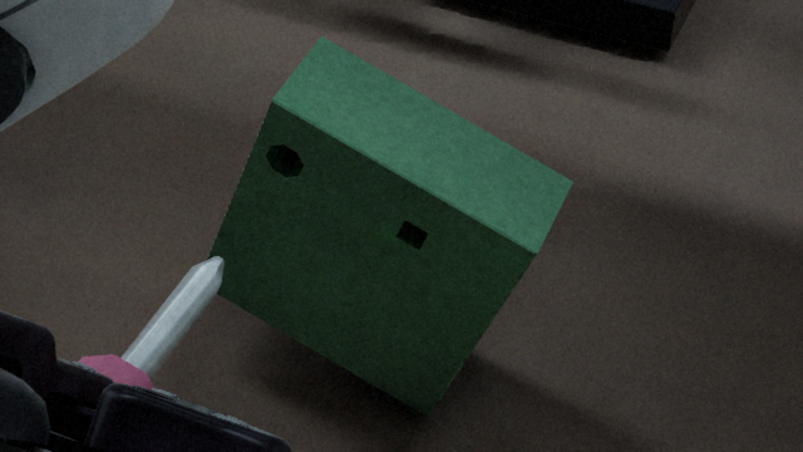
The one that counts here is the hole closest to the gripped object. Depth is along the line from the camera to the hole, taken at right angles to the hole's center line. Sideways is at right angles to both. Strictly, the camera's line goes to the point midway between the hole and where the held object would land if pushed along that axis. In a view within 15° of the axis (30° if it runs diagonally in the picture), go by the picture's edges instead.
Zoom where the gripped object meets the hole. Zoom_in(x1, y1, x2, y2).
zoom_in(110, 60, 440, 390)
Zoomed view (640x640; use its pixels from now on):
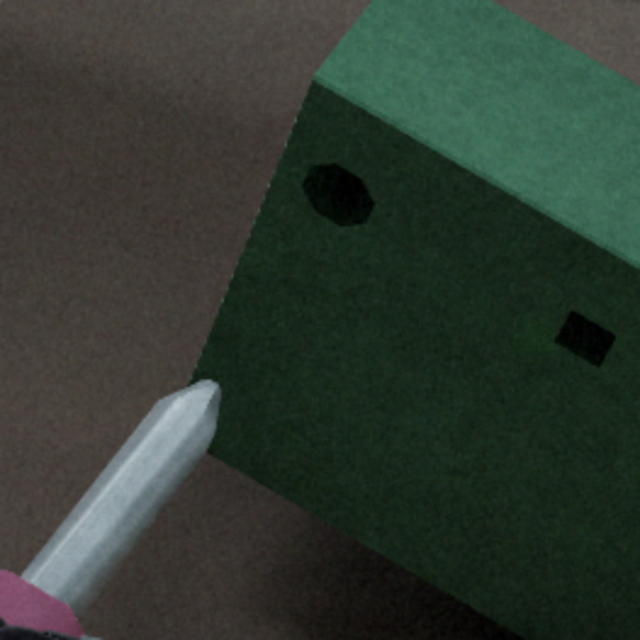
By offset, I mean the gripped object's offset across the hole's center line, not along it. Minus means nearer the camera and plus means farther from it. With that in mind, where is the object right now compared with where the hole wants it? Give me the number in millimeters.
+2.4 mm
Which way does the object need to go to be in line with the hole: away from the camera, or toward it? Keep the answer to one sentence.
It needs to go toward the camera.
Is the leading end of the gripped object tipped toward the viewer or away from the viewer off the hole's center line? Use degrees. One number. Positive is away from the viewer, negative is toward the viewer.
4
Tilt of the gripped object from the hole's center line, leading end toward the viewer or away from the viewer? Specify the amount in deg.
4 degrees away
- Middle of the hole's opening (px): (338,195)
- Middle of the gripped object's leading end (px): (212,387)
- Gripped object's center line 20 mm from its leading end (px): (126,498)
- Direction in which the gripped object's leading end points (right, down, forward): [0.36, -0.56, 0.74]
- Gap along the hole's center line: 32.2 mm
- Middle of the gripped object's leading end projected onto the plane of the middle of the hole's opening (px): (338,213)
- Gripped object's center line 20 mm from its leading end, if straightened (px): (124,507)
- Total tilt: 4 degrees
